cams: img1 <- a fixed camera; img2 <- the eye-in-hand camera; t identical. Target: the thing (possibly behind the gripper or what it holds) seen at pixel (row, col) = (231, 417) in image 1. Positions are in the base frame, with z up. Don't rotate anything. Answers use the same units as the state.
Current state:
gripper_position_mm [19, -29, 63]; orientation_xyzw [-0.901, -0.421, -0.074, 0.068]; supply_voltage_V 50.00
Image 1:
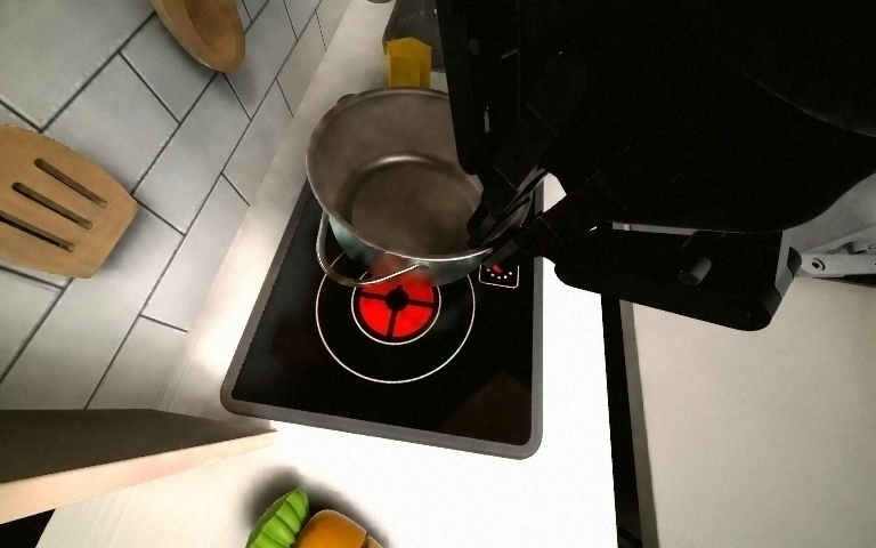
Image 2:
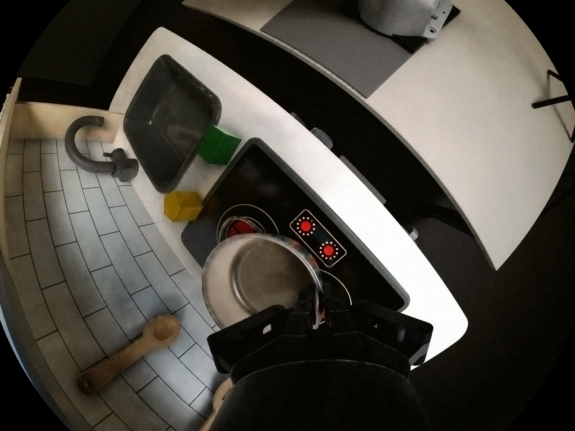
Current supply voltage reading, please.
50.00 V
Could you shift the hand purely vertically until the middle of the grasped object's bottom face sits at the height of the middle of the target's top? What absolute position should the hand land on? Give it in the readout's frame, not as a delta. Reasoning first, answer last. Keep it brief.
Now at [19, -29, 63]
Move by [0, 0, -21]
x: 19 + 0 = 19
y: -29 + 0 = -29
z: 63 - 21 = 42
Answer: [19, -29, 42]
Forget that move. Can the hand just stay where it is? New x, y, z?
[19, -29, 63]
